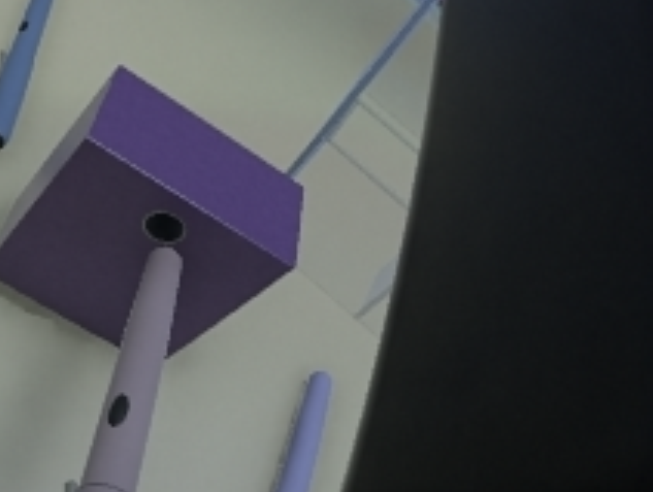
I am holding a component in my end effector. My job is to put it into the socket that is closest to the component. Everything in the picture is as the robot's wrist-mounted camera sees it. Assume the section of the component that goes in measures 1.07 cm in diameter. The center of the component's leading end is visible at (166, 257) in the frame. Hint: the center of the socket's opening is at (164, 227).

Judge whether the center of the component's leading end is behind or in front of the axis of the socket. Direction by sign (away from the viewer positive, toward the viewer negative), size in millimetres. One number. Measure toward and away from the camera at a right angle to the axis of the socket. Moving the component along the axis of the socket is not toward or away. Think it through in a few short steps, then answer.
Leading end at (166, 257), socket at (164, 227)
Gap along the axis ≈ 7.6 mm
Pushed straight in, it lands at (171, 238)
Its miss has a component of 8.9 px away from the viewer
Scale that way ≈ 2.29 px/mm
Offset = 8.9 / 2.29 = 3.9 mm
=> 3.9
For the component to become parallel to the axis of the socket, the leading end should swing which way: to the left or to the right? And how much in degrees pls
1 degree right
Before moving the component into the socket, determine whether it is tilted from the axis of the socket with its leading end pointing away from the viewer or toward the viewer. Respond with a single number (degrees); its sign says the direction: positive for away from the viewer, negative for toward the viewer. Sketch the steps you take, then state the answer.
If it were straight, the component would be seen about 49° from end-on
It's seen about 39° from end-on
Its rear end leans 49 - 39 = 10° toward the viewer, so its leading end points away from the viewer
=> 10
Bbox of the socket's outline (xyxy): [144, 213, 184, 241]
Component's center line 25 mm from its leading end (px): (152, 314)
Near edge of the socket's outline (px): (167, 214)
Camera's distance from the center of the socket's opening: 22.1 cm
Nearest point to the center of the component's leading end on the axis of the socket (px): (158, 246)
